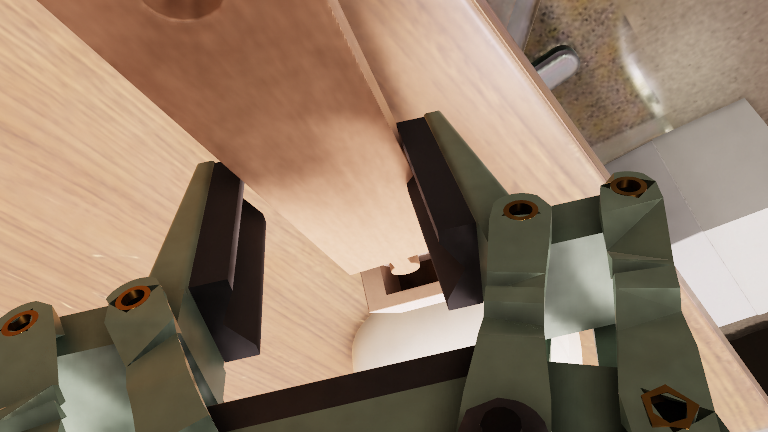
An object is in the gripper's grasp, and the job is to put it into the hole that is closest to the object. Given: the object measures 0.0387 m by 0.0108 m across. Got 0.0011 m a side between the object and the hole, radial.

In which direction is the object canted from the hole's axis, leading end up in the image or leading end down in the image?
Down
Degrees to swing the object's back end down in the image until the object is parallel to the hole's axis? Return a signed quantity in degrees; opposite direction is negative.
+13
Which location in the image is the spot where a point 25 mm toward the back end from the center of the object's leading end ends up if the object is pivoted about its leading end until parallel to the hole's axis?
[386, 255]
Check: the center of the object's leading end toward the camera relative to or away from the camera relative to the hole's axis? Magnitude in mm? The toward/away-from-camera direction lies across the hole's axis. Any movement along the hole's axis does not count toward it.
Away, 8.9 mm
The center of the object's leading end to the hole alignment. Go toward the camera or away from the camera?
Toward
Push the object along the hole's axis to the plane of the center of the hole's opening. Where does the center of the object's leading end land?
[409, 262]
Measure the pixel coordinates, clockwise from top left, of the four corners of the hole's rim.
[379, 264], [474, 237], [483, 269], [386, 295]
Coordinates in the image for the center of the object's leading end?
[406, 261]
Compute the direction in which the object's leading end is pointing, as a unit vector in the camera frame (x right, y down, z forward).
[0.26, 0.37, 0.89]
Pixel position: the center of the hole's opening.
[429, 266]
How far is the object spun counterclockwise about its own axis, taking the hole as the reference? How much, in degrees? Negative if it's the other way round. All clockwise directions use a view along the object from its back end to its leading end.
+3
